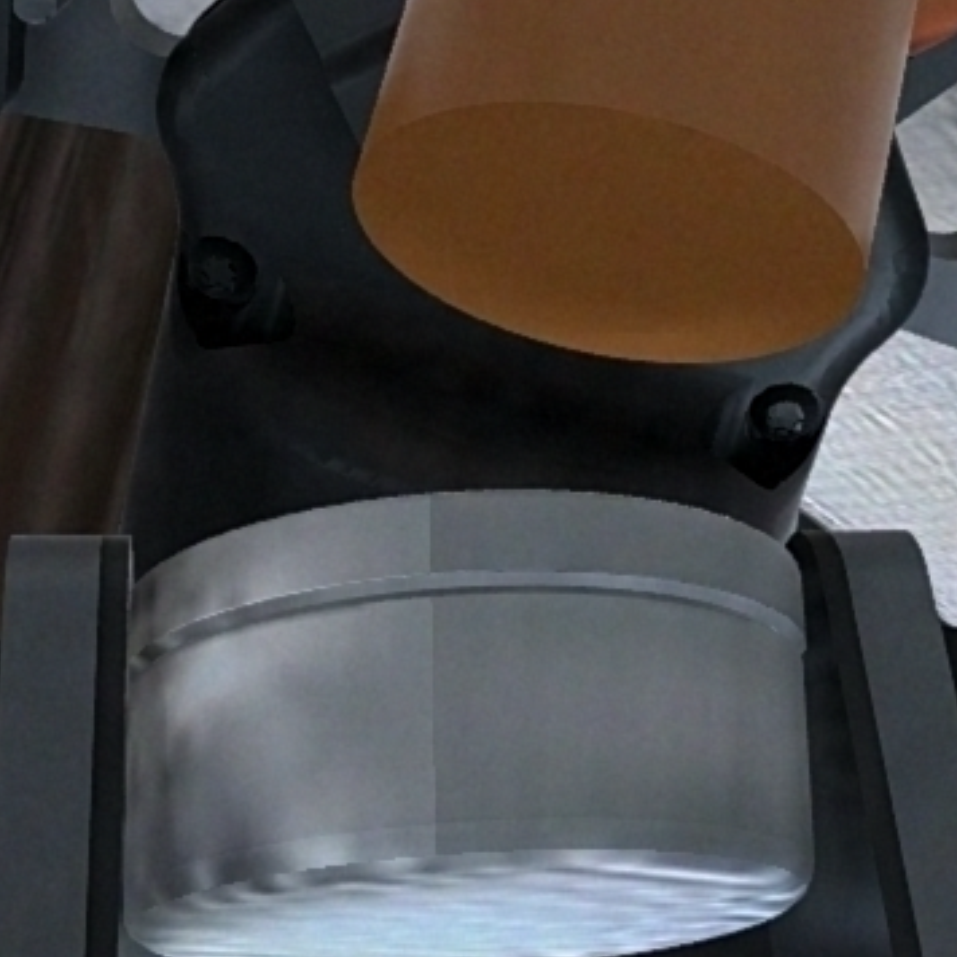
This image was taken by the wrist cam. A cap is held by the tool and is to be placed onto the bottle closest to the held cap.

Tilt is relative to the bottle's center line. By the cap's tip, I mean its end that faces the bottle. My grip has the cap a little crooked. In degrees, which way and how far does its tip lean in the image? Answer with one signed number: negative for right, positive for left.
15°
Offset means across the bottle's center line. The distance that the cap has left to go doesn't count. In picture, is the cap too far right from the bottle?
No
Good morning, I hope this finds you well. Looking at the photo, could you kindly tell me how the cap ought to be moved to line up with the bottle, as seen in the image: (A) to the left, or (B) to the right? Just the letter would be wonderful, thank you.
B
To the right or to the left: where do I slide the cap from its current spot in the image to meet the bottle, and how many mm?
To the right, 4.1 mm
